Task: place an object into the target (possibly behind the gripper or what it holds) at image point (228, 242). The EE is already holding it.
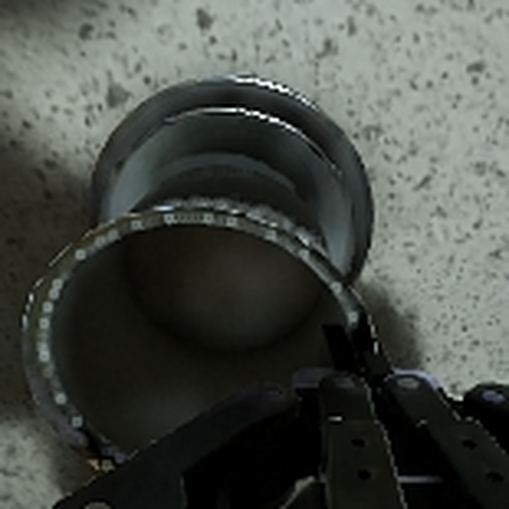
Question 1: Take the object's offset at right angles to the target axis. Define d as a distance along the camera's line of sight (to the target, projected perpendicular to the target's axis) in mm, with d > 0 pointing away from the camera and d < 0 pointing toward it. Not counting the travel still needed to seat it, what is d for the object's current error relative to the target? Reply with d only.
9
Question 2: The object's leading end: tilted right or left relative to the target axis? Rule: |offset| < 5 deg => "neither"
neither
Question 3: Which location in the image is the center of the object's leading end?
(225, 266)
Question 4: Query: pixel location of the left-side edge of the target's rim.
(104, 219)
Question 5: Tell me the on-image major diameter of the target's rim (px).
246 px
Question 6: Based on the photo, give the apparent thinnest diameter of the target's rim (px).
226 px
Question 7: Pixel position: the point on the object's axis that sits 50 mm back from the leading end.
(212, 325)
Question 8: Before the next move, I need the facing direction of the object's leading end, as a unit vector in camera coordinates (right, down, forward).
[0.02, -0.46, 0.89]
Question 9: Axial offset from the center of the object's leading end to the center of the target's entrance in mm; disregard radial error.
Can't tell exactly at this size: about 0 to 16 mm. A closer look would settle it.
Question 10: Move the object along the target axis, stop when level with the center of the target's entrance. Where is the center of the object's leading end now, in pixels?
(226, 260)
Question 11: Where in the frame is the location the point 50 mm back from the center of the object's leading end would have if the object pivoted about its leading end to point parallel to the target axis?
(214, 326)
